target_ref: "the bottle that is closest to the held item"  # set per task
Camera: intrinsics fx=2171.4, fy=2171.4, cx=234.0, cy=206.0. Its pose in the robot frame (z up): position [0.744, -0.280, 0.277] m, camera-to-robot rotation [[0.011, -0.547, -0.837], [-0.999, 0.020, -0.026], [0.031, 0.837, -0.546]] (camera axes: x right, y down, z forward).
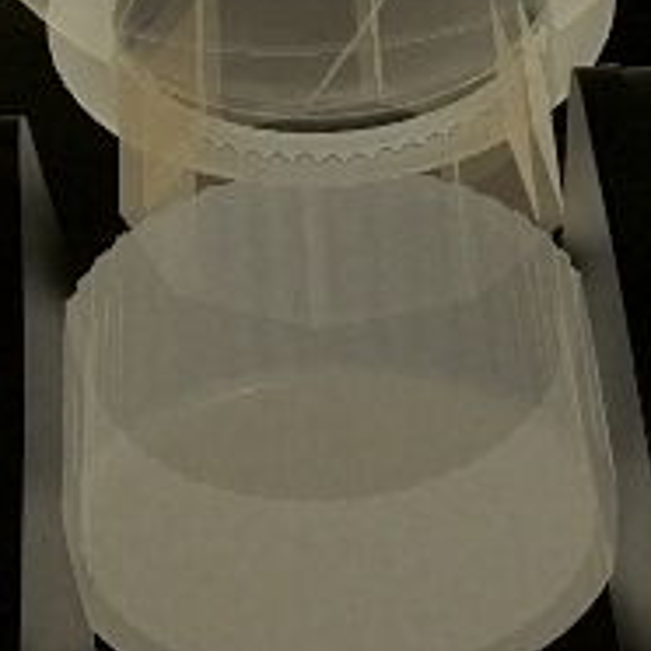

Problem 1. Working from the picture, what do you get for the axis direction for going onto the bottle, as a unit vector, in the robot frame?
[0.00, 0.00, -1.00]
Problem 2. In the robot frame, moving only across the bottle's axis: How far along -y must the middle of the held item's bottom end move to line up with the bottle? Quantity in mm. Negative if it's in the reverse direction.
1
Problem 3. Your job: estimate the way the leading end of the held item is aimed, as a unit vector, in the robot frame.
[-0.20, -0.01, -0.98]
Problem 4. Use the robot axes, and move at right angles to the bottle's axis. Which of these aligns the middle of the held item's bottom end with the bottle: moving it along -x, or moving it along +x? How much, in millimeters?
+x, 5 mm
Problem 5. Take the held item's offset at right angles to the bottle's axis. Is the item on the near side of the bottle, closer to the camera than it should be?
No
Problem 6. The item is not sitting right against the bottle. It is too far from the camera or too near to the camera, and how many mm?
Too far from the camera, by 5 mm.
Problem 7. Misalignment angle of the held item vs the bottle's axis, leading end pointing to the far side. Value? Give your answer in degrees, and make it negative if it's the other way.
12
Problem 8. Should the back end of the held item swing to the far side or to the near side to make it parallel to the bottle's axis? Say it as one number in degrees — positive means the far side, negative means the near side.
12
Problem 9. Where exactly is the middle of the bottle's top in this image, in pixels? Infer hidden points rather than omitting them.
(346, 216)
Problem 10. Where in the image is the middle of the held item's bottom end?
(325, 356)
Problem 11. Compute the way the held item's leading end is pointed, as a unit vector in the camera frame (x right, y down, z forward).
[-0.02, -0.71, 0.71]
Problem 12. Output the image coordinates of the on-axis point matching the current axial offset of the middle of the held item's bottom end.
(352, 307)
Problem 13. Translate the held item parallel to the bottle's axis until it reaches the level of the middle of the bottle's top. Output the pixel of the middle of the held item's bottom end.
(320, 268)
